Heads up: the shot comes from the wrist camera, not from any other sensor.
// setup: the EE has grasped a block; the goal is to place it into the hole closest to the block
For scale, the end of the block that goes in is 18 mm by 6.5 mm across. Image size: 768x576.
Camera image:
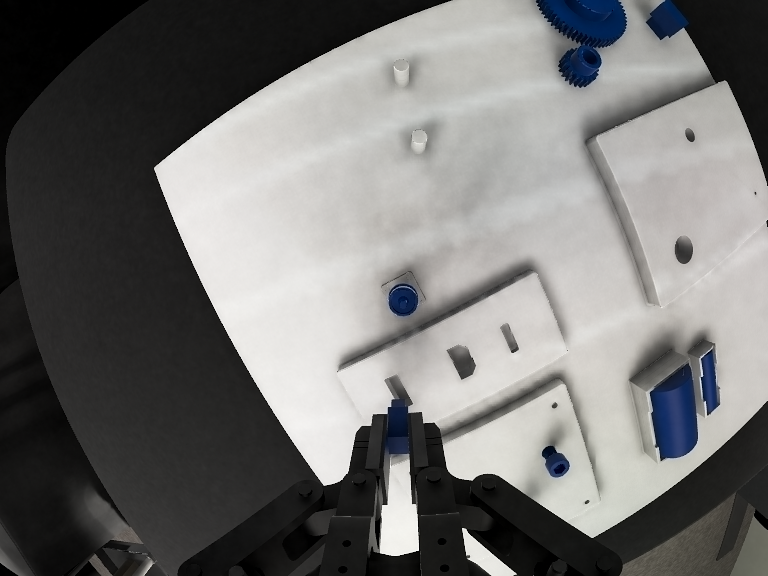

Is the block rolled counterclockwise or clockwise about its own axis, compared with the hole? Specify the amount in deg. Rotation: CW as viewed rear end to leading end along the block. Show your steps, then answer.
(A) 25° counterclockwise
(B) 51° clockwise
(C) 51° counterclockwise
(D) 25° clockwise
Across its leading end, its midline runs from x=392, y=414 to x=405, y=414
Matched to the hole, that would run from x=393, y=417 to x=404, y=412
So it's rolled about 25° clockwise
Answer: D
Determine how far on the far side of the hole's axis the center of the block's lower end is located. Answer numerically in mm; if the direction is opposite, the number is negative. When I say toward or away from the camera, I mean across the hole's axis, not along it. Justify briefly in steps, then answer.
Leading end at x=398, y=414, hole at x=398, y=392
Gap along the axis ≈ 14.6 mm
Pushed straight in, it lands at x=399, y=402
Its miss has a component of 10.2 px to the far side
Scale that way ≈ 1.7 px/mm
Offset = 10.2 / 1.7 = 6.0 mm
Answer: 6.0
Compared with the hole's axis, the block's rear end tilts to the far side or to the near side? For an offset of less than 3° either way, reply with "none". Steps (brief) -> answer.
If it were straight, the block would be seen about 27° from end-on
It's seen about 32° from end-on
Its rear end leans 32 - 27 = 5° to the far side, so its leading end points to the near side
Answer: Far side
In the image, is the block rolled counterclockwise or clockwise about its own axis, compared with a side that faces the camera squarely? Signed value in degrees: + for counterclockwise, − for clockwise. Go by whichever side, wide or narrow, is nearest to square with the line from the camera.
3
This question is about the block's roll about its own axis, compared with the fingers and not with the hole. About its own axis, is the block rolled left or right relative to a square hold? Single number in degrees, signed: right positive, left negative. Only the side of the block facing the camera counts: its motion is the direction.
1
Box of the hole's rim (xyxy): [383, 373, 413, 409]
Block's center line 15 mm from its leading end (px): x=398, y=431
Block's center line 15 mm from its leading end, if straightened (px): x=398, y=429
